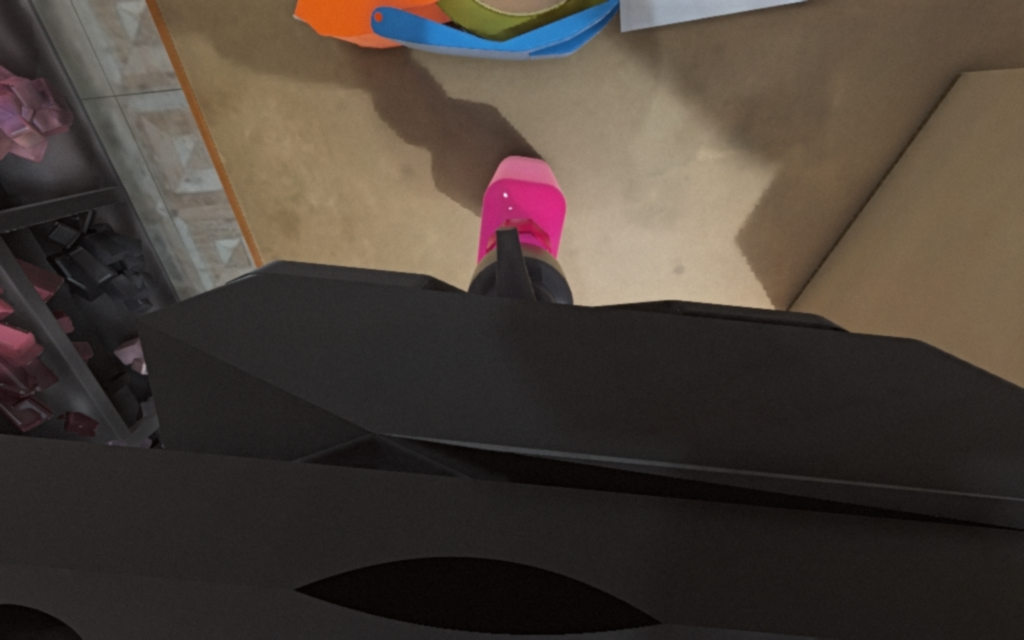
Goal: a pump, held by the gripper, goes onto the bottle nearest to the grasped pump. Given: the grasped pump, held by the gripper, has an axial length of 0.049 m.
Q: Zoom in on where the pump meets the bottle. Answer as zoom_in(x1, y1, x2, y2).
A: zoom_in(450, 180, 630, 360)
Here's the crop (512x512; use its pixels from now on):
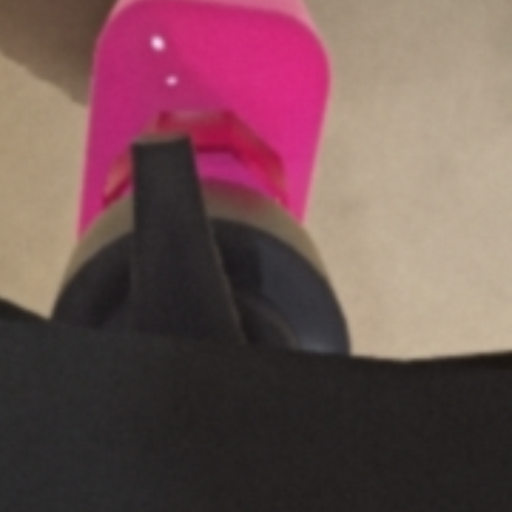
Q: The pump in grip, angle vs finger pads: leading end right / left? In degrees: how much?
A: 1° left
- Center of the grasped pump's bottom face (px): x=195, y=312
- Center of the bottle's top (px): x=196, y=234
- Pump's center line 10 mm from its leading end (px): x=196, y=337
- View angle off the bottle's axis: 20°
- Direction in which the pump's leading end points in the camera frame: [0.00, -0.38, 0.93]
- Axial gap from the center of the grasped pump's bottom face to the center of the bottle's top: 28.5 mm
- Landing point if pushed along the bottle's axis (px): x=198, y=235
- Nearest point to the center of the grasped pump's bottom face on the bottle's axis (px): x=193, y=311
